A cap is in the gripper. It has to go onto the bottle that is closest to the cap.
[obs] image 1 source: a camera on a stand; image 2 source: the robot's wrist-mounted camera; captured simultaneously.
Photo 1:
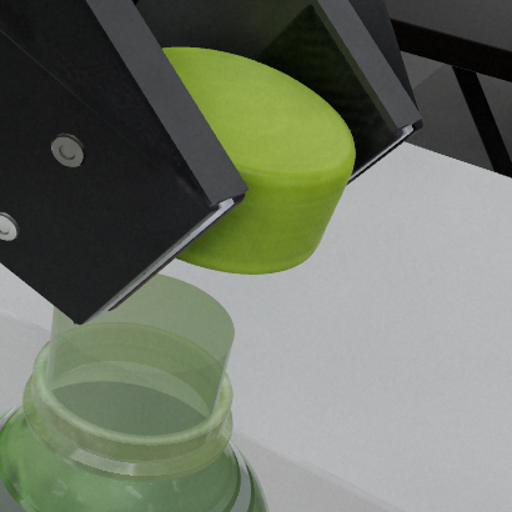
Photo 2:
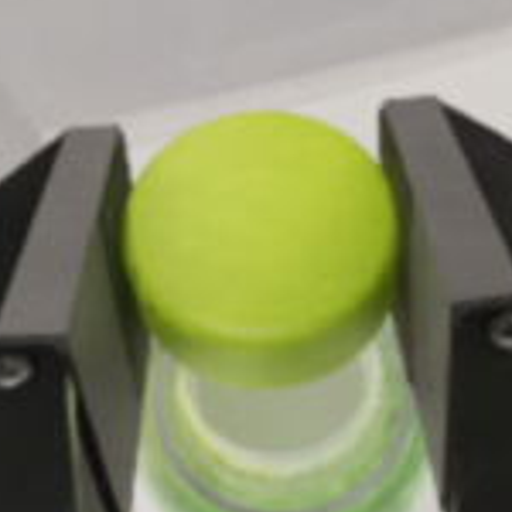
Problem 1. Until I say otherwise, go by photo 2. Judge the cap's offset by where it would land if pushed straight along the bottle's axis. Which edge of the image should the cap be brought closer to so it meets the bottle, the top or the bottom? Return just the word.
bottom

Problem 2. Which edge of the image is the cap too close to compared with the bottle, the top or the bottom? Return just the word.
top

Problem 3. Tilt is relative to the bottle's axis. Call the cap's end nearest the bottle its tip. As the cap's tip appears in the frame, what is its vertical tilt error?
Tip tilted down

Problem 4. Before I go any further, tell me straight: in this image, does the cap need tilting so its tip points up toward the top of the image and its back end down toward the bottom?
Yes

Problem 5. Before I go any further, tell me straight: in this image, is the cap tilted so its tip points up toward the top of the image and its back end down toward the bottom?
No
